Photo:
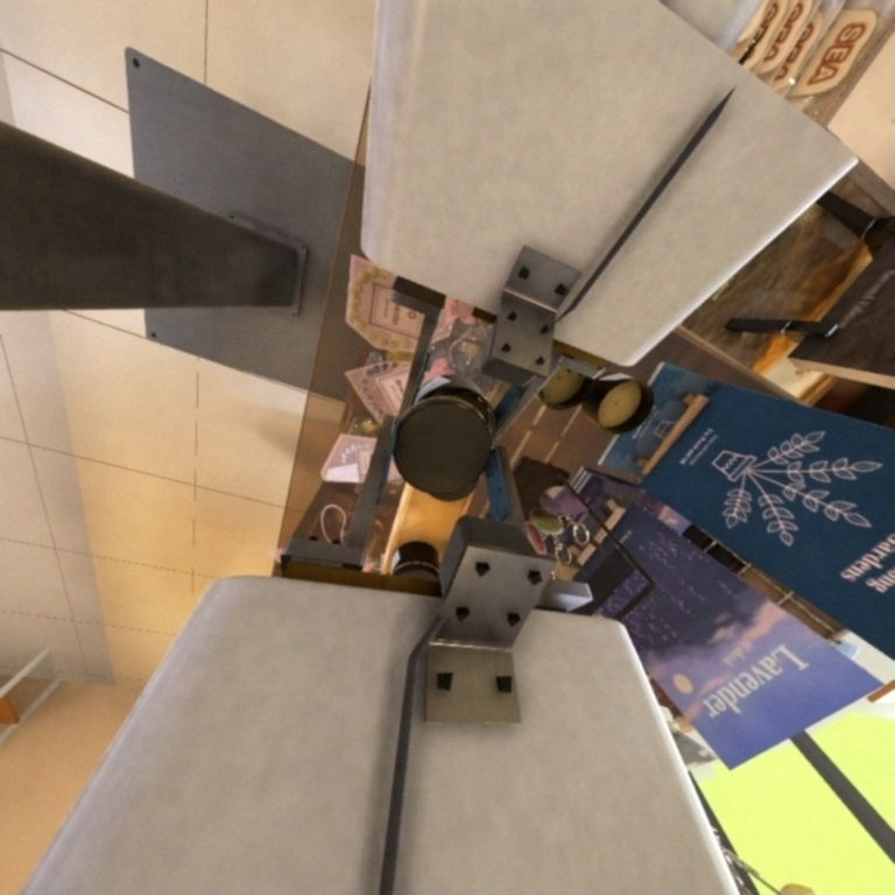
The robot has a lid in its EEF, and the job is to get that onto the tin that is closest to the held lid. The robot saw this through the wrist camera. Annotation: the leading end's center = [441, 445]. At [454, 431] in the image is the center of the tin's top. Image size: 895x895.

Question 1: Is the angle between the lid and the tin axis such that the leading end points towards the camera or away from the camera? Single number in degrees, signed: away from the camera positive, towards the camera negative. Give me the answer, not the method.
5
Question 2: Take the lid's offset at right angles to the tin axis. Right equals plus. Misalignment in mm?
-10.2 mm
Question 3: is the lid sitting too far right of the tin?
no
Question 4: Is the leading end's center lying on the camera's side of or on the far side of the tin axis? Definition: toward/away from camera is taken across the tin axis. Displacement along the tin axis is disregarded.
Far side
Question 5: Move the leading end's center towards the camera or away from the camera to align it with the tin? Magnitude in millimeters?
Towards, 1.8 mm
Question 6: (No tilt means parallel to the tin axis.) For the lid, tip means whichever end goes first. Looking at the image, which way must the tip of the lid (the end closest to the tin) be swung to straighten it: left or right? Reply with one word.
right
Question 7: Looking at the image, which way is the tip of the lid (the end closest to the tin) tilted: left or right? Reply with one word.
left
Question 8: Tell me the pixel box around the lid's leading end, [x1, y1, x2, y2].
[391, 396, 490, 489]
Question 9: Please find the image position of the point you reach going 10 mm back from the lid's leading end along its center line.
[443, 451]
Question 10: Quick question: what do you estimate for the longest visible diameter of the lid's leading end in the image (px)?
99 px
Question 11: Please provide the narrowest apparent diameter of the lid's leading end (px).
92 px
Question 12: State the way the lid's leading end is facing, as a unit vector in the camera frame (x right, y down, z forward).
[-0.15, -0.36, 0.92]
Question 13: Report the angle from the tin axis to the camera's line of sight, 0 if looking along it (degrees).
24°
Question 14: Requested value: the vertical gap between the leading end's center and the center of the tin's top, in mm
15.6 mm
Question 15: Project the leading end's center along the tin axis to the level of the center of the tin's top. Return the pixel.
[440, 436]
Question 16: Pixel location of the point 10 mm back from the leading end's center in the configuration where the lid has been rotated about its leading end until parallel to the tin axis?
[442, 452]
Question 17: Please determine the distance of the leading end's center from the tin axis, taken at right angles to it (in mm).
10.4 mm
